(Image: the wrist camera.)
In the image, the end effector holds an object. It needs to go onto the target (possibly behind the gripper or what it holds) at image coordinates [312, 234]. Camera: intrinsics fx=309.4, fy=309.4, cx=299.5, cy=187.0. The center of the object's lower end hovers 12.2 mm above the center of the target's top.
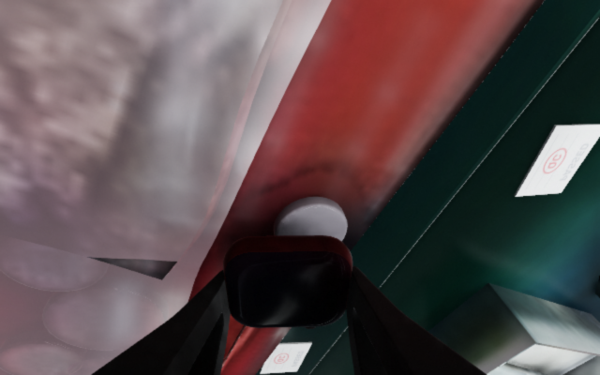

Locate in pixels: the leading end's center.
(288, 270)
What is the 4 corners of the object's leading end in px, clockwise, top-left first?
(229, 233), (345, 232), (337, 301), (238, 303)
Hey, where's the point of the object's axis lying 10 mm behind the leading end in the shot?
(288, 292)
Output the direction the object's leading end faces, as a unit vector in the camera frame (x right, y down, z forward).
[-0.04, -0.52, 0.86]
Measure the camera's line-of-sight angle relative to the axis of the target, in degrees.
46
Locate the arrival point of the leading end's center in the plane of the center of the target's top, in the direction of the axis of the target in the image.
(283, 246)
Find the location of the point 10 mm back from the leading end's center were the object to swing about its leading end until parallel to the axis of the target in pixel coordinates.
(292, 293)
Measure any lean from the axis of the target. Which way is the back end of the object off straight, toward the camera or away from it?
Toward the camera, by 6°.
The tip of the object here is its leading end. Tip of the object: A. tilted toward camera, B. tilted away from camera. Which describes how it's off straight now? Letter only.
B
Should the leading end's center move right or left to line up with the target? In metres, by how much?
0.0122 m right
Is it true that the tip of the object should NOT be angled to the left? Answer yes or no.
no
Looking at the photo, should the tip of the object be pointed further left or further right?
It should be pointed further left.
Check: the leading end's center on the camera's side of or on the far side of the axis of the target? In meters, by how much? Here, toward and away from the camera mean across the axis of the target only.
0.0030 m to the far side
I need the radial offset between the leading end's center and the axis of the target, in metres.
0.0126
